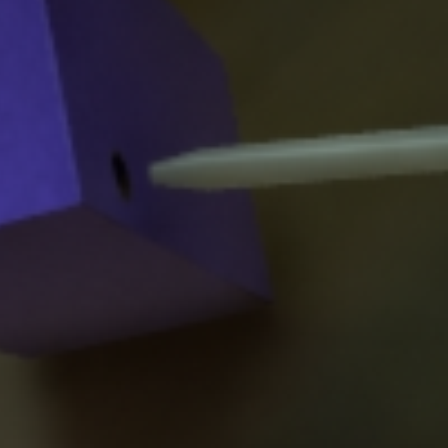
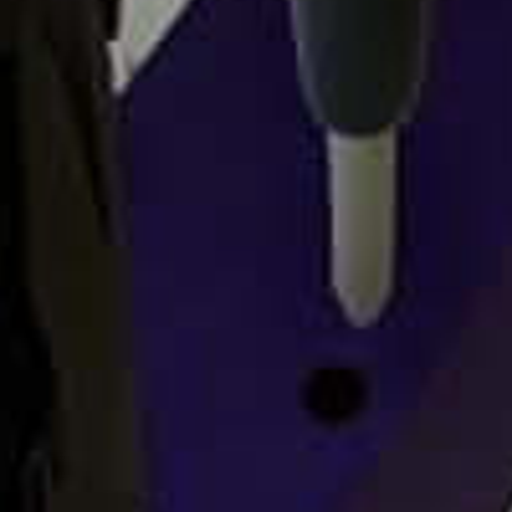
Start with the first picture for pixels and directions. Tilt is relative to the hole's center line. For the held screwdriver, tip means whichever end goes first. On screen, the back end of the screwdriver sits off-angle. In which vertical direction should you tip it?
Up

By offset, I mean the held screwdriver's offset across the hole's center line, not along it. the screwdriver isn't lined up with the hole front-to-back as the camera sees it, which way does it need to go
forward, toward the camera

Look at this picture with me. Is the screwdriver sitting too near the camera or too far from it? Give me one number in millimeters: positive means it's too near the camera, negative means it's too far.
-7.1 mm
